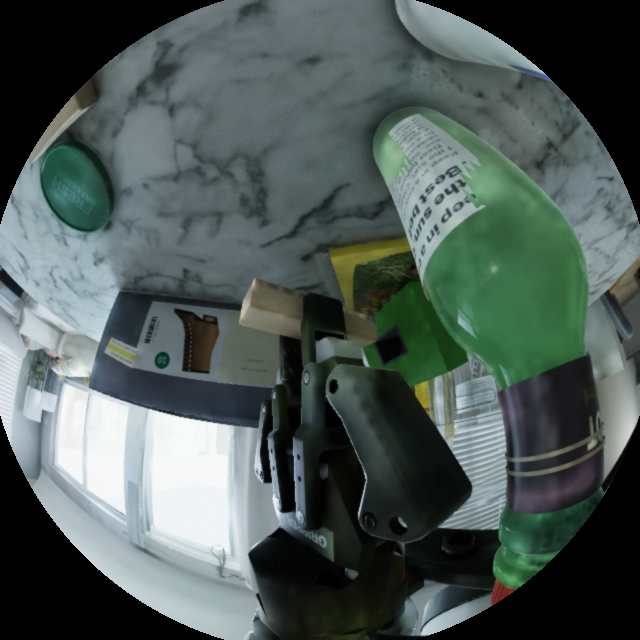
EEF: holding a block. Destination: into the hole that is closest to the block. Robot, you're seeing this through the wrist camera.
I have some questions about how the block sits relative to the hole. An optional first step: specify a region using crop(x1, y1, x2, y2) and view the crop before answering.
crop(250, 220, 510, 480)
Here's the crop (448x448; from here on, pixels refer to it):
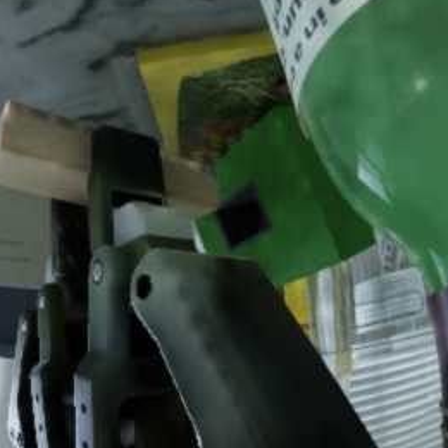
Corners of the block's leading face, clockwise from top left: [175, 190], [218, 168], [221, 208], [176, 227]
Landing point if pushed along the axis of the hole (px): [263, 184]
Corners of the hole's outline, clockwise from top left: [216, 211], [250, 185], [267, 226], [230, 248]
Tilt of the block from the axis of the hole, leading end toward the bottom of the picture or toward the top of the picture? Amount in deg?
Down, 19.9 degrees
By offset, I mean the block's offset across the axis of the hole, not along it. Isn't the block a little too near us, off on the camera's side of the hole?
Yes
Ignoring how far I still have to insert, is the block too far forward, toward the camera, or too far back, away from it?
It's too far forward.
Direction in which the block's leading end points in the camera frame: [0.87, 0.23, 0.44]
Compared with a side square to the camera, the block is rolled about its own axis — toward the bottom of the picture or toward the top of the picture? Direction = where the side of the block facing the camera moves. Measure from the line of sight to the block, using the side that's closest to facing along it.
Up
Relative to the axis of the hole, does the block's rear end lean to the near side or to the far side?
Near side
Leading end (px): [196, 198]
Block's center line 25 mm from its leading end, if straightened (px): [136, 211]
